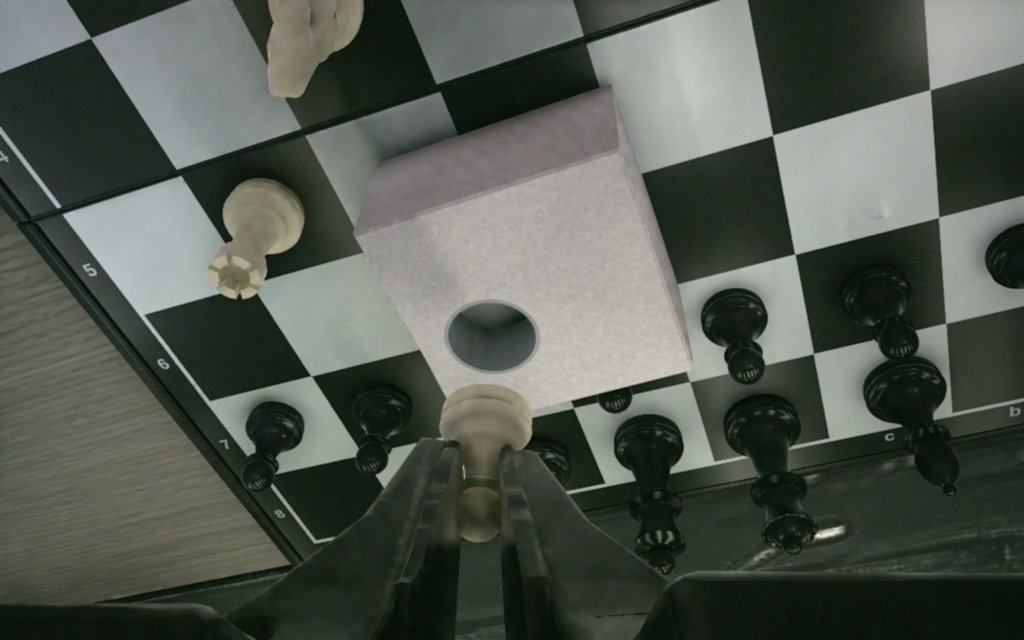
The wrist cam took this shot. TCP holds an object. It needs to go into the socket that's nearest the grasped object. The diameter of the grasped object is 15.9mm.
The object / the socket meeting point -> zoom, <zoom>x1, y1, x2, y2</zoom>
<zoom>250, 130, 740, 620</zoom>
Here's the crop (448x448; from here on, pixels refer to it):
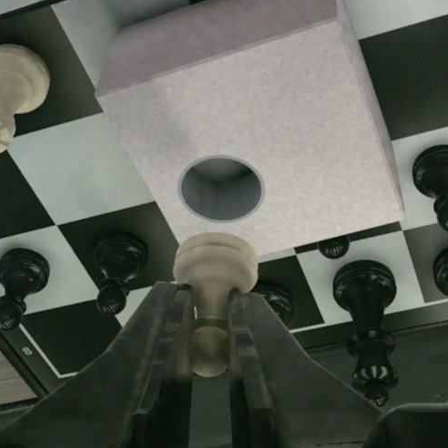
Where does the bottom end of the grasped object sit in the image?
[216, 255]
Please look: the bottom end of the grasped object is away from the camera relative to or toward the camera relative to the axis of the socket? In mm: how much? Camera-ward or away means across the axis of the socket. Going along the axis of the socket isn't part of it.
Toward, 9.9 mm
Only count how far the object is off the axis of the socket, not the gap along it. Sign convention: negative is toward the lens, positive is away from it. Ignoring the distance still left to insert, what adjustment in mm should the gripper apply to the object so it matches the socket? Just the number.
9.9
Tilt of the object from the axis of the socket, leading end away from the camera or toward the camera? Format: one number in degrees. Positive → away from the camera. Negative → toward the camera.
-10
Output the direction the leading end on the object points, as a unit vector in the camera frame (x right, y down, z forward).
[0.05, -0.74, 0.67]
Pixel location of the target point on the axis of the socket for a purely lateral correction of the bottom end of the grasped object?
[212, 291]
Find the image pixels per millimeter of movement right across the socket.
4.3
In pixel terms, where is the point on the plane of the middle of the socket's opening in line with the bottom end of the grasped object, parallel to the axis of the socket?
[225, 155]
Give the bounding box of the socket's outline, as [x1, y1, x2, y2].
[180, 157, 261, 220]
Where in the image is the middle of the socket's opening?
[221, 190]
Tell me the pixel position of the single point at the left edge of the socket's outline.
[180, 186]
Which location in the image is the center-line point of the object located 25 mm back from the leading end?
[207, 373]
